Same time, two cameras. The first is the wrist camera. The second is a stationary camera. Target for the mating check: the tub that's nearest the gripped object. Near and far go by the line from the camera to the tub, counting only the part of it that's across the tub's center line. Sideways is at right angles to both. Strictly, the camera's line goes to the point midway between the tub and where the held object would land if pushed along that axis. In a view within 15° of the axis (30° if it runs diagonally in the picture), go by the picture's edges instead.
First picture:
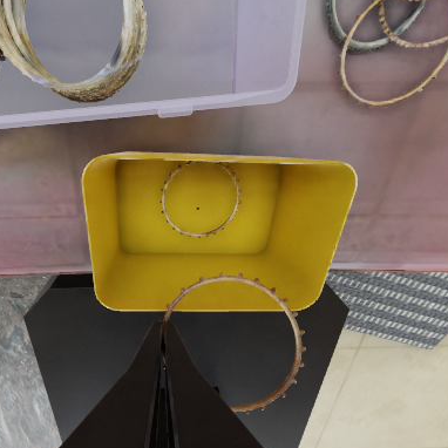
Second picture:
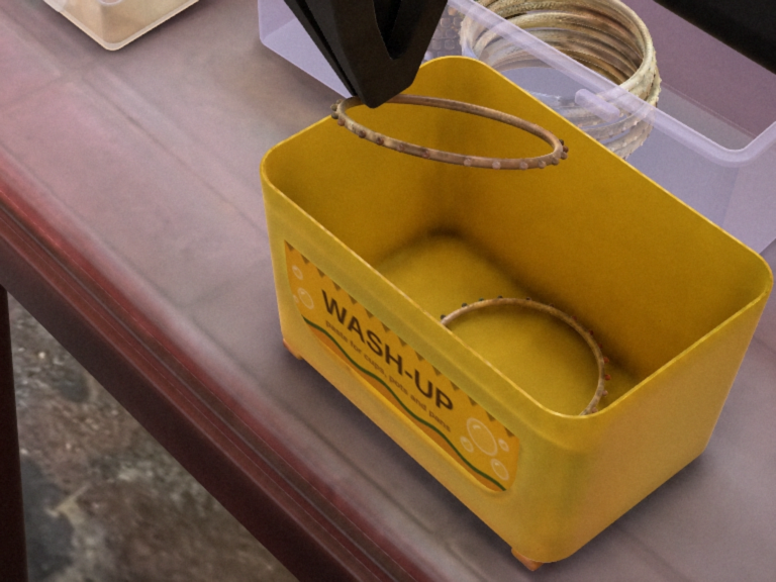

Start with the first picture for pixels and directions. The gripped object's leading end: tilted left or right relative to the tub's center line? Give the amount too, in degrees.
Right, 2°
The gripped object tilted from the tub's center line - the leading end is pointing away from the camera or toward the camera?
Away
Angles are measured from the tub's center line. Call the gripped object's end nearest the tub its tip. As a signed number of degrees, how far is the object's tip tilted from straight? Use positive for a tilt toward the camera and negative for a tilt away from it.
-27°
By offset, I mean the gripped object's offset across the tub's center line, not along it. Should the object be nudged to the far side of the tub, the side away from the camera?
No
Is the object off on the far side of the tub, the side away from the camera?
Yes
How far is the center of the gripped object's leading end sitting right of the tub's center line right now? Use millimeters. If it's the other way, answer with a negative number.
-10.7
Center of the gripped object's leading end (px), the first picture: x=227, y=342
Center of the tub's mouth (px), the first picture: x=214, y=244
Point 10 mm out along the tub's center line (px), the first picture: x=218, y=253
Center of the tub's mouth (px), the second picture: x=508, y=219
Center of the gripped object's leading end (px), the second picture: x=448, y=134
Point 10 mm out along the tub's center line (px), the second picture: x=511, y=191
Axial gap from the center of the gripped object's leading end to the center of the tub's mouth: 42.7 mm
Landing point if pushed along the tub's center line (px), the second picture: x=439, y=260
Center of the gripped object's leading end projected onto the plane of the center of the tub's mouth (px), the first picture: x=208, y=286
